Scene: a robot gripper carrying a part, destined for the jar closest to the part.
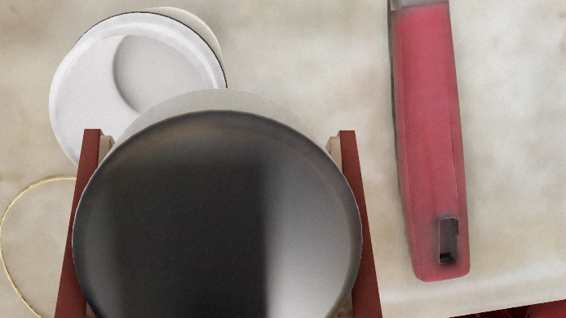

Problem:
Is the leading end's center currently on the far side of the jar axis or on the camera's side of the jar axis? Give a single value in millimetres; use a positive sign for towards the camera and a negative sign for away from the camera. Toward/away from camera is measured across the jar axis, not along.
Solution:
-7
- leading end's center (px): (220, 205)
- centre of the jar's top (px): (134, 113)
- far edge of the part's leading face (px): (187, 304)
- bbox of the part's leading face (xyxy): [100, 87, 337, 307]
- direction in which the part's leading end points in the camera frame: [-0.08, -0.32, 0.94]
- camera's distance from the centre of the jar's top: 13.4 cm
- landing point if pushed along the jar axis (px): (220, 167)
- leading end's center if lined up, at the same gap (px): (113, 141)
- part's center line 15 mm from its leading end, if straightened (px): (220, 236)
